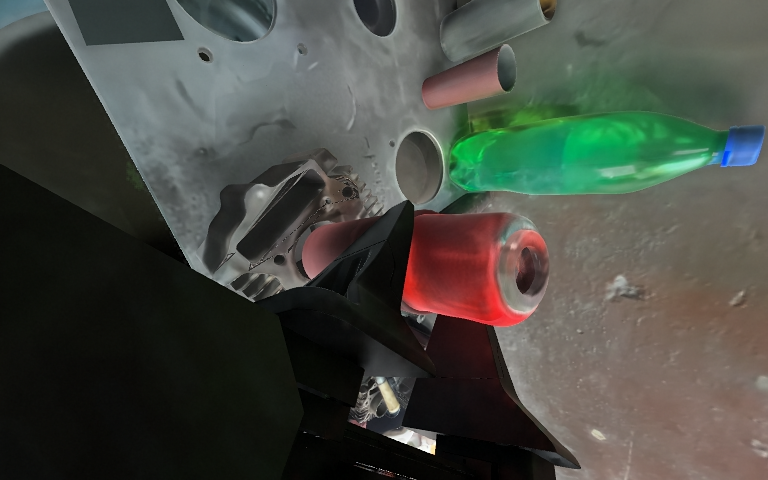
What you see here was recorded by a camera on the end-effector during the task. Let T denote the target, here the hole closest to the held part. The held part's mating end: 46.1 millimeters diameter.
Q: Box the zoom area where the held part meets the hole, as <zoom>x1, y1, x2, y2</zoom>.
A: <zoom>290, 70, 680, 460</zoom>
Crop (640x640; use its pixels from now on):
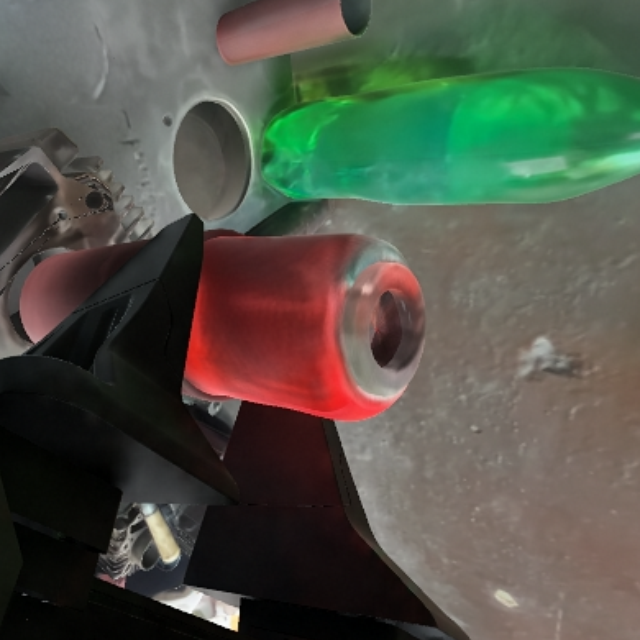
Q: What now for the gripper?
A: Tilt the held part's rear end 7° toward the bottom of the picture and 8° further from the camera, pivoting on its leading end. Shift the held part 0.5 mm nearer to the camera. Then push it straight in.
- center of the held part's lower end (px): [70, 304]
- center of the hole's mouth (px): [59, 300]
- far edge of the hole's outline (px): [99, 314]
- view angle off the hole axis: 31°
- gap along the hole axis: 9.3 mm
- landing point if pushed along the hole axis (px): [60, 300]
